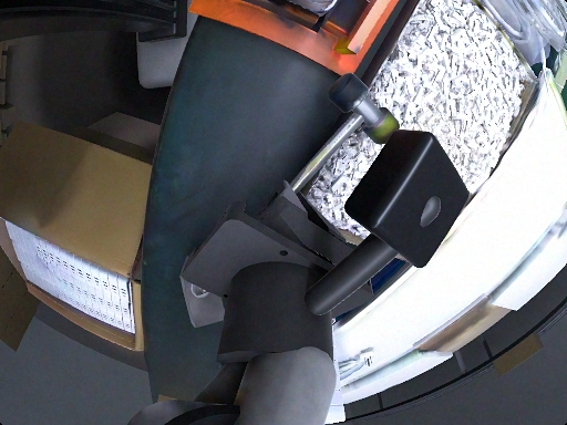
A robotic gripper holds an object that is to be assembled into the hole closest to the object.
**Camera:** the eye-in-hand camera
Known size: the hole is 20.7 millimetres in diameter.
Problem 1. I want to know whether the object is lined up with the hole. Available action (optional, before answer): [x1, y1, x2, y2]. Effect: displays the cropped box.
[150, 220, 270, 340]
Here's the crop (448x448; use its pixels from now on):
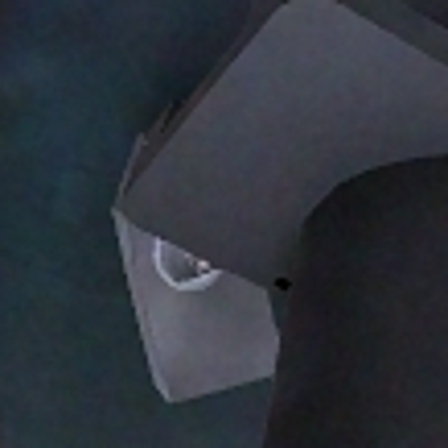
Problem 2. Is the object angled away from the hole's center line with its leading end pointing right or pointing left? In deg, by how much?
Can't tell exactly from this view: somewhere between 60° left and 16° right. A closer look or another angle would help.
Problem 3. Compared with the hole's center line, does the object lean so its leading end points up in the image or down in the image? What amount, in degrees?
Hard to tell from this view: probably between 19° up and 57° down. I'd look again from closer, or from another side.
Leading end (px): (199, 260)
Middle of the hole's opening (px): (190, 254)
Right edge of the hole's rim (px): (219, 254)
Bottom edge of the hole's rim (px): (189, 285)
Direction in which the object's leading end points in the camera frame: [-0.63, 0.67, 0.40]
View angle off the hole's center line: 14°
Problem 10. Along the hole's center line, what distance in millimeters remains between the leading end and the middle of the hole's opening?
Can't tell exactly from nearly end-on: probably 0 to 30 mm. A side view would settle it.
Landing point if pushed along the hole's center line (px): (190, 256)
